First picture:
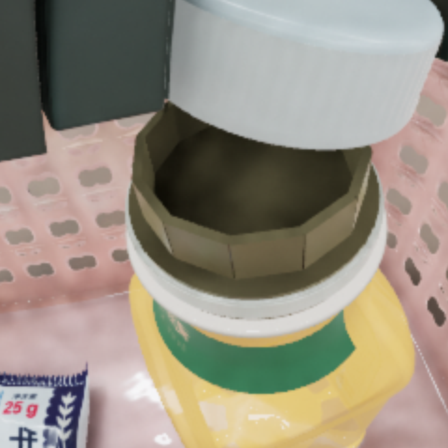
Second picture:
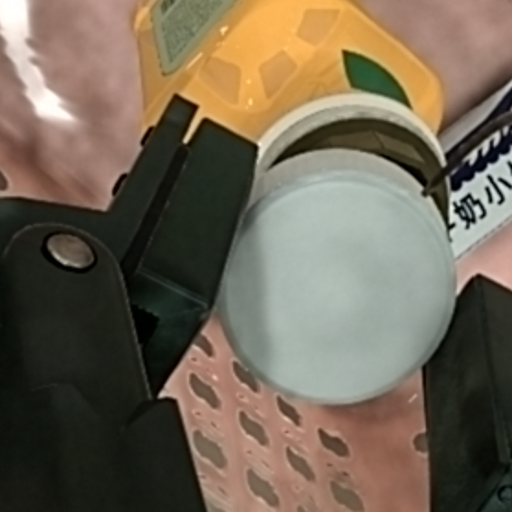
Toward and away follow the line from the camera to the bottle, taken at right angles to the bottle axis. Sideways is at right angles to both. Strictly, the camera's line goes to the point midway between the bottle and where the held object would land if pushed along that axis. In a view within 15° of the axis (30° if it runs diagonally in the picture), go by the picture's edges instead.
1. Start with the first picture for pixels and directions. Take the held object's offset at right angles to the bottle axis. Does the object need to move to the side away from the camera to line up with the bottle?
No
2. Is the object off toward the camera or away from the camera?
away from the camera
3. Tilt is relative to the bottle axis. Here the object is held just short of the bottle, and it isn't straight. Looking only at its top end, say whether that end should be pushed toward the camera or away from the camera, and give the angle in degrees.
Toward the camera, 4°
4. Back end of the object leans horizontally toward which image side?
Right
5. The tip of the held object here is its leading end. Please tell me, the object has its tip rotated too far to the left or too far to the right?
Too far to the left.
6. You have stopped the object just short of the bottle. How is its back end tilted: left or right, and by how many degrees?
Right, 14°
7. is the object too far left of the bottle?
no
